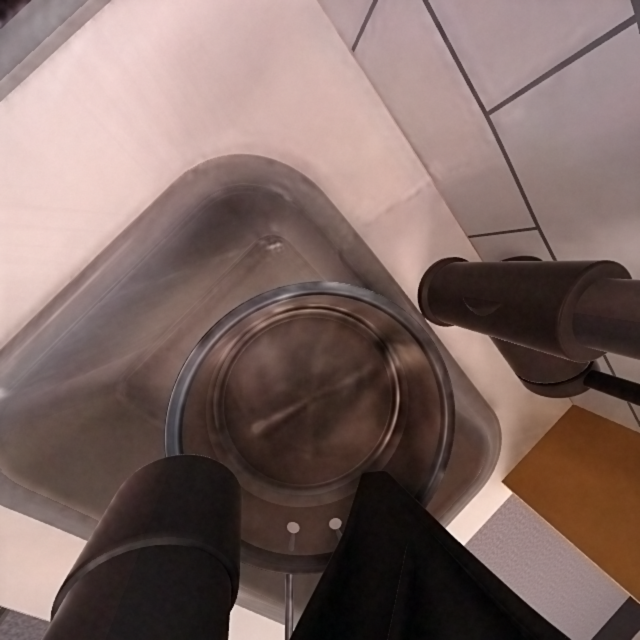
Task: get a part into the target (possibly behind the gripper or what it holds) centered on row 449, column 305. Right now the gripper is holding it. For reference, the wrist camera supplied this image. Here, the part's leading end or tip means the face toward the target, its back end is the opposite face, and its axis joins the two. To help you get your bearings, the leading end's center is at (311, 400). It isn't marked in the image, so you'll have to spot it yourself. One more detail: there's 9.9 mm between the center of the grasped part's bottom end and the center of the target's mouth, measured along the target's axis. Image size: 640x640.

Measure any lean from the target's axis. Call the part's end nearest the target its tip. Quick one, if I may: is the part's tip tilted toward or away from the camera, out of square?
Away
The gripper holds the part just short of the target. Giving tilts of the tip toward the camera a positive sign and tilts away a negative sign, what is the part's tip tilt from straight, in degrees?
-11°
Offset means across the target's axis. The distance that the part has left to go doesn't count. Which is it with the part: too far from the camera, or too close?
Too close to the camera, 30.6 mm.
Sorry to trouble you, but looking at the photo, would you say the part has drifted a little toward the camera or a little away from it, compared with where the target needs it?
toward
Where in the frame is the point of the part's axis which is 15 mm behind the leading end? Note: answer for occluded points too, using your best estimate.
(316, 413)
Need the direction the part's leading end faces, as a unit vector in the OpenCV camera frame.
[-0.17, -0.02, 0.99]
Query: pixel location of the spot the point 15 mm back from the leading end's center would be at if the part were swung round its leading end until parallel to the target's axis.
(319, 419)
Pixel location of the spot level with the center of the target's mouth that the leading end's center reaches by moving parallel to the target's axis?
(307, 390)
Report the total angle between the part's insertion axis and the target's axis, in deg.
11
